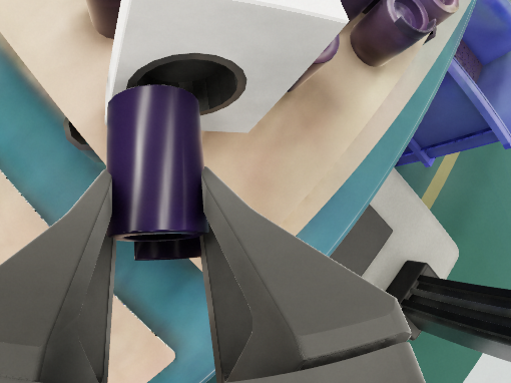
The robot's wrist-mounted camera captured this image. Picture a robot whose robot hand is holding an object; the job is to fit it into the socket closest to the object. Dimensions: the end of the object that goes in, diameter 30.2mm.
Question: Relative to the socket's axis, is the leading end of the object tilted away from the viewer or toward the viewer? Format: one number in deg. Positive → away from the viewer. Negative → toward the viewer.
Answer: -3
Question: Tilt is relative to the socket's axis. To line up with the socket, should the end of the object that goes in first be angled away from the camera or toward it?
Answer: away
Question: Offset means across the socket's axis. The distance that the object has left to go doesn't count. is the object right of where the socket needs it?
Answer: no
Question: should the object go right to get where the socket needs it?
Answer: yes
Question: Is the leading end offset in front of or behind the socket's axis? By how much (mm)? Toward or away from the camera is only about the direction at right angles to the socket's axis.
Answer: behind, 2.3 mm
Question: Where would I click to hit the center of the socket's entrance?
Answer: (186, 89)
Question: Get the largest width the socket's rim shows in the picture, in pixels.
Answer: 103 px
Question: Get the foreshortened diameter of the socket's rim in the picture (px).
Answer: 54 px
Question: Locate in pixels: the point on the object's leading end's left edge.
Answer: (107, 108)
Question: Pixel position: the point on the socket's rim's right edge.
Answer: (237, 86)
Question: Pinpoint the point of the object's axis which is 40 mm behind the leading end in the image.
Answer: (157, 227)
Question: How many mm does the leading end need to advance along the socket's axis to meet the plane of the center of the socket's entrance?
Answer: 3.8 mm
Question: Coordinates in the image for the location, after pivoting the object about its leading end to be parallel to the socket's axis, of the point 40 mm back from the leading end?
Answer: (158, 226)
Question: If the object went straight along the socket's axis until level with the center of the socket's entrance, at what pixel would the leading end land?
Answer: (152, 95)
